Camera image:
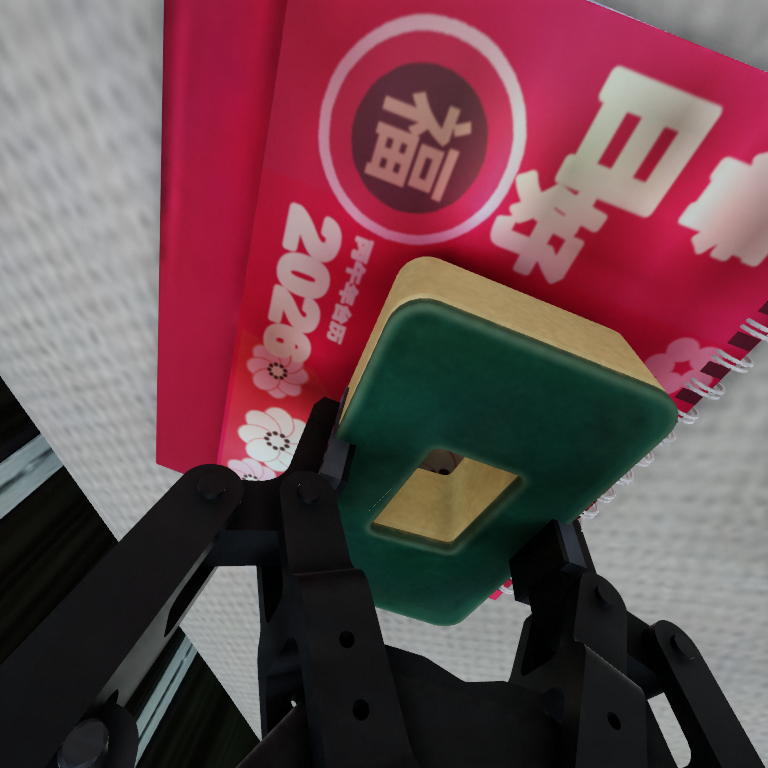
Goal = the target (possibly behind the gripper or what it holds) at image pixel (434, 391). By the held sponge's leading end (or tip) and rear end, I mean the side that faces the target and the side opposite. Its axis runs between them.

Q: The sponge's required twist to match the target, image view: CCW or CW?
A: CCW
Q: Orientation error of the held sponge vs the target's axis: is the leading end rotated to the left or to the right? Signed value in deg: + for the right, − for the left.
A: -6
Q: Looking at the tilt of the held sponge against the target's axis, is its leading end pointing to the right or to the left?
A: left
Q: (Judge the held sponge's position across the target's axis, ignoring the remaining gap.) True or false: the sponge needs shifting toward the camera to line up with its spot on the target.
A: True
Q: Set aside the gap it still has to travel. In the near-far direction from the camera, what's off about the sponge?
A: It's too far from the camera.
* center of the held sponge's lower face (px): (435, 434)
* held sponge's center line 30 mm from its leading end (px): (436, 504)
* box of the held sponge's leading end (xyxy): [297, 238, 636, 552]
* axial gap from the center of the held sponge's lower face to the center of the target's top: 11.3 mm
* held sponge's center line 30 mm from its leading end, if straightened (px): (425, 503)
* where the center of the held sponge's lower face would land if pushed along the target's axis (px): (438, 414)
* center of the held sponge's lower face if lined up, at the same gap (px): (431, 410)
